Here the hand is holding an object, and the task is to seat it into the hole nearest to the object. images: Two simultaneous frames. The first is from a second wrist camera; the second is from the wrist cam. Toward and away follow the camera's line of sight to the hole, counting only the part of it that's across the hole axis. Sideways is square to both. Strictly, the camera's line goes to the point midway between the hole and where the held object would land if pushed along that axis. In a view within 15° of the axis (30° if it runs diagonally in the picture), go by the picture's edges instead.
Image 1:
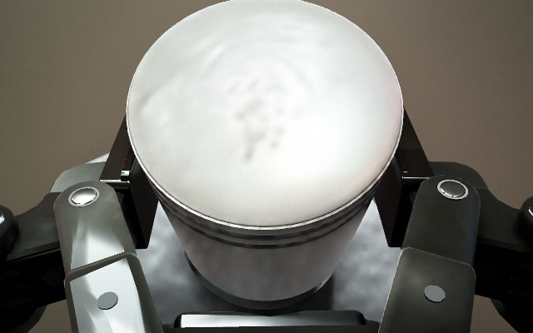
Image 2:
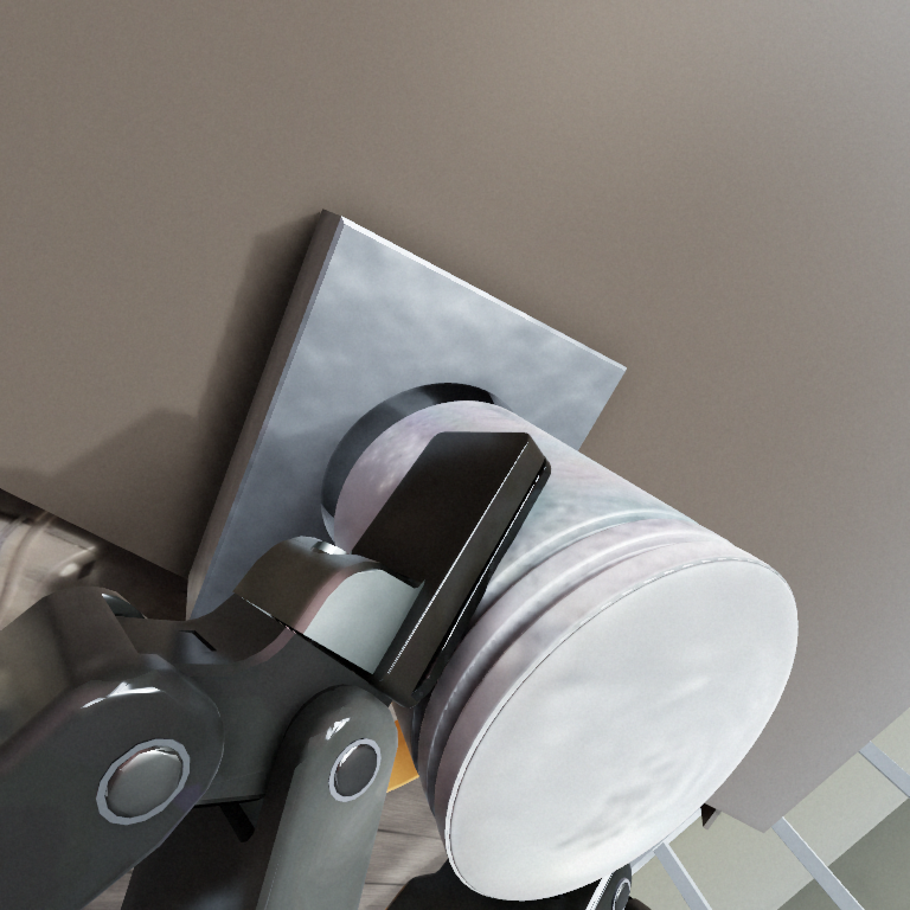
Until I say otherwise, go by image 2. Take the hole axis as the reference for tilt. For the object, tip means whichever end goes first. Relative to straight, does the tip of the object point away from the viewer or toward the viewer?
away

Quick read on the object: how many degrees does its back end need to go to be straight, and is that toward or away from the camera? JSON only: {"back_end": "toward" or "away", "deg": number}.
{"back_end": "away", "deg": 5}

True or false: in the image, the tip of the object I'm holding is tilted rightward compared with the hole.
False

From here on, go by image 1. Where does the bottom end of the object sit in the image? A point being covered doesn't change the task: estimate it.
x=265, y=212

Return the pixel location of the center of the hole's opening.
x=263, y=223

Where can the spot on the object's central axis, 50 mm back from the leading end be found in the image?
x=265, y=138

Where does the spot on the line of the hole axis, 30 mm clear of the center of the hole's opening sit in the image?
x=271, y=196

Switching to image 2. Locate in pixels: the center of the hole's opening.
x=432, y=486

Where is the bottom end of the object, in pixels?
x=451, y=513

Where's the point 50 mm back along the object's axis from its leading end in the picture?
x=568, y=653

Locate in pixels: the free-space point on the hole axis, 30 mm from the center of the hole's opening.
x=479, y=555

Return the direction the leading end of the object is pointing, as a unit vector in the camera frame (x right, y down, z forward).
[-0.40, -0.37, 0.84]

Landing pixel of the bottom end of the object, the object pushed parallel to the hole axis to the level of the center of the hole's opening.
x=432, y=485

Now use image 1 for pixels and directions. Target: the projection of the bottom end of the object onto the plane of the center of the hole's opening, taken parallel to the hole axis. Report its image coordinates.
x=262, y=223
